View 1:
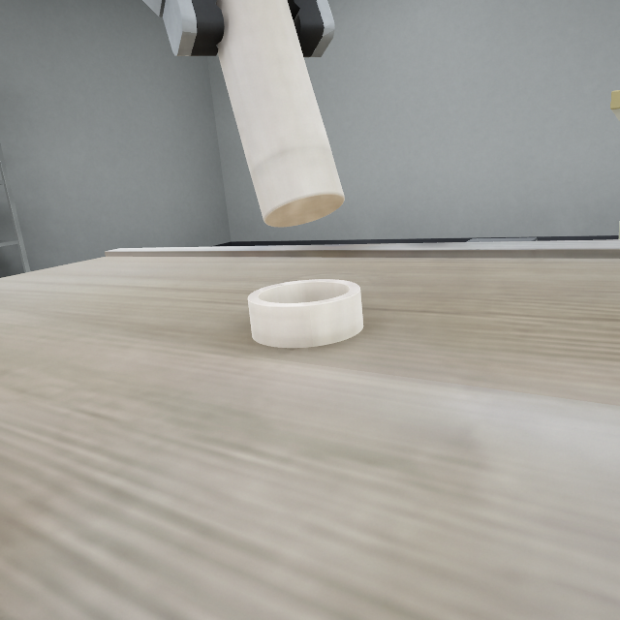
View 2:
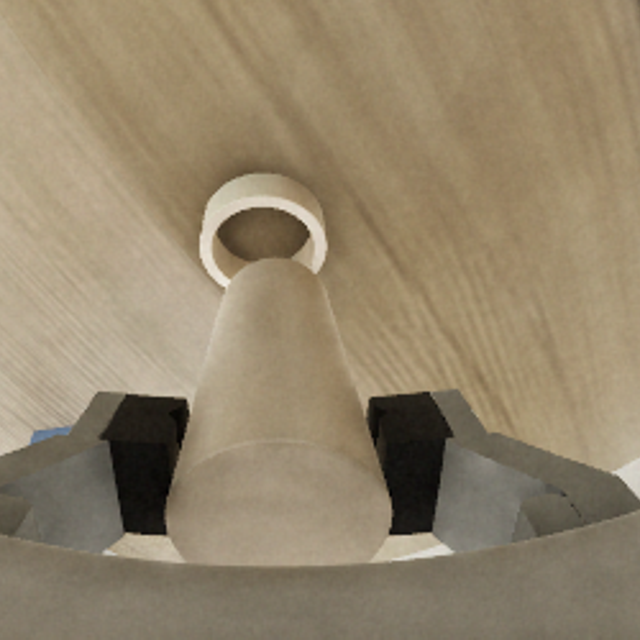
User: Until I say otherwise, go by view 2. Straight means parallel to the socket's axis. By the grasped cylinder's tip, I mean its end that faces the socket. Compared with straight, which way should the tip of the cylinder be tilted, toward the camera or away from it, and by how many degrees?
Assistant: Toward the camera, 23°
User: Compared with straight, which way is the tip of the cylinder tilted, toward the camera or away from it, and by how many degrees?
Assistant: Away from the camera, 23°
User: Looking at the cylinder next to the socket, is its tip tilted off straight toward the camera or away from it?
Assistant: Its tip is tilted off away from the camera.
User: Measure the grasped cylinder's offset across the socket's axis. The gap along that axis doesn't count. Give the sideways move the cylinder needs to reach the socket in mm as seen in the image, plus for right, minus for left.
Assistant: -4 mm
